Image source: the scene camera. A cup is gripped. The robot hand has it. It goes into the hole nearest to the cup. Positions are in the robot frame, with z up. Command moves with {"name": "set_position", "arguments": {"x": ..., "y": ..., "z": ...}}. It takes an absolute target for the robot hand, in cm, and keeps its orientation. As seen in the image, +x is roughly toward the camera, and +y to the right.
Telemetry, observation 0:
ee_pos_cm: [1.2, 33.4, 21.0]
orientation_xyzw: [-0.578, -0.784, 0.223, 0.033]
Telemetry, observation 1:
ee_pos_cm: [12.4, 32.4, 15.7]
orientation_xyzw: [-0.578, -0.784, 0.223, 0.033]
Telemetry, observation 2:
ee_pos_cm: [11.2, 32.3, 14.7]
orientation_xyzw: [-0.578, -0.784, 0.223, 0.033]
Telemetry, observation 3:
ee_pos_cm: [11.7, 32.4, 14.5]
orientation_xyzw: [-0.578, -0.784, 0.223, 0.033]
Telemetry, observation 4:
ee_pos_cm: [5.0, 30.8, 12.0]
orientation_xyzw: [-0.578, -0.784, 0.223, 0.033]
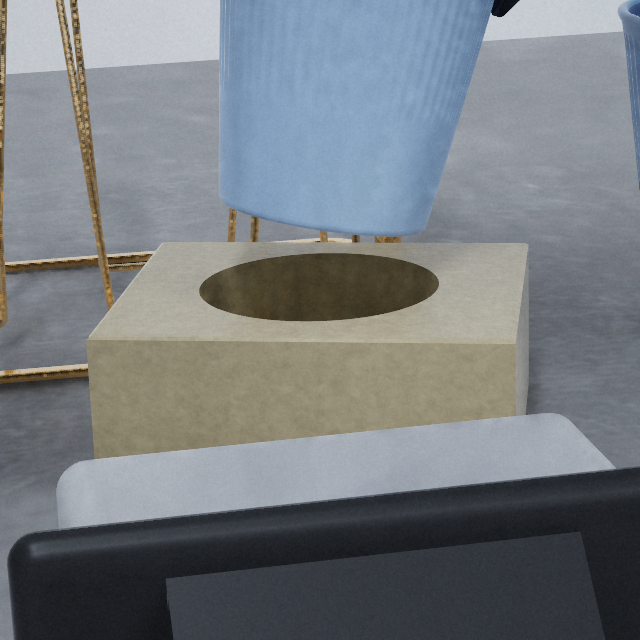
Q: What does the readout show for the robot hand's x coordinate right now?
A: 5.0
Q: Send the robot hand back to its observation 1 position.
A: {"name": "set_position", "arguments": {"x": 12.4, "y": 32.4, "z": 15.7}}
